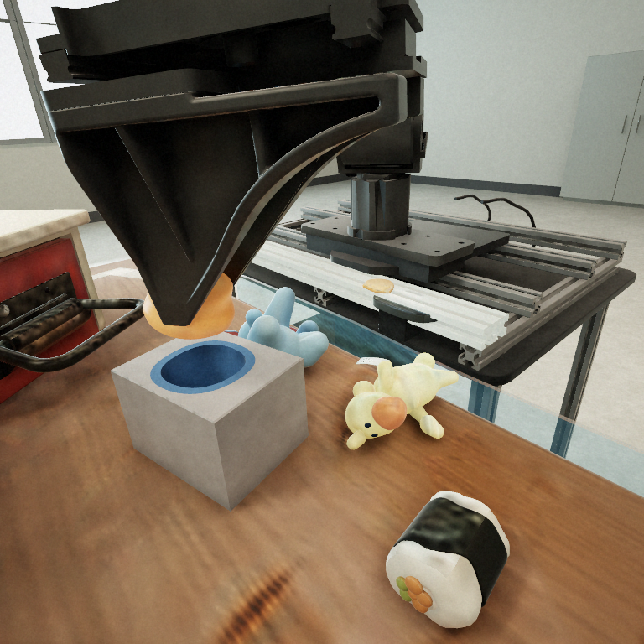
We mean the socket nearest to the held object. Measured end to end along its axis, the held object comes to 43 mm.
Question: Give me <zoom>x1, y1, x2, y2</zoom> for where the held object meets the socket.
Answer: <zoom>120, 260, 280, 420</zoom>
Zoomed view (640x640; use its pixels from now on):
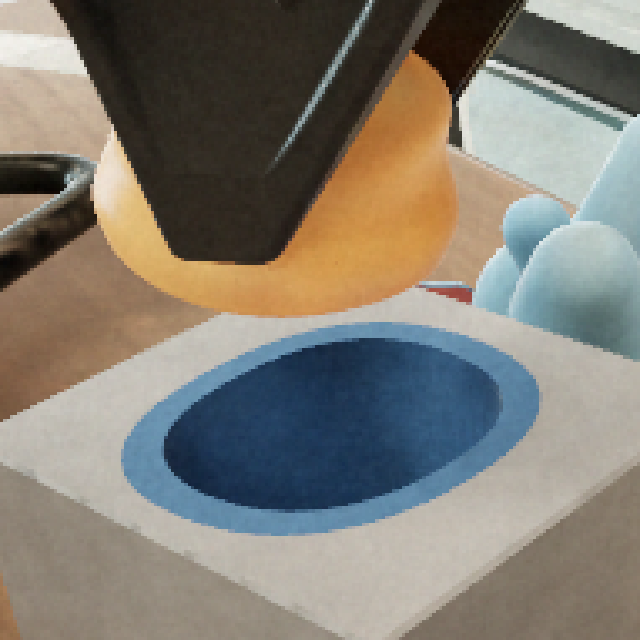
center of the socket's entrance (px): [336, 417]
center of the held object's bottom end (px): [282, 233]
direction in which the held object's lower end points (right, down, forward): [-0.18, 0.85, 0.50]
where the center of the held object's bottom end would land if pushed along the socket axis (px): [320, 434]
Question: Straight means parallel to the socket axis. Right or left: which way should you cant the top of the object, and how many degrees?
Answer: Left, 10 degrees
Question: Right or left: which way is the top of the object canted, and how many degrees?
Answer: Right, 10 degrees
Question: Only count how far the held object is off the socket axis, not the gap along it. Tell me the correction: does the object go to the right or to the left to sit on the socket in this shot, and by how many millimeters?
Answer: To the right, 2.1 millimeters
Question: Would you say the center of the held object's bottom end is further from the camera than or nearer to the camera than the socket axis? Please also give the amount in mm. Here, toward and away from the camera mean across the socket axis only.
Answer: nearer, 3.2 mm
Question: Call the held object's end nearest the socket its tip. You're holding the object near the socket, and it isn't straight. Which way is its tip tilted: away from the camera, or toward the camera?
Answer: away
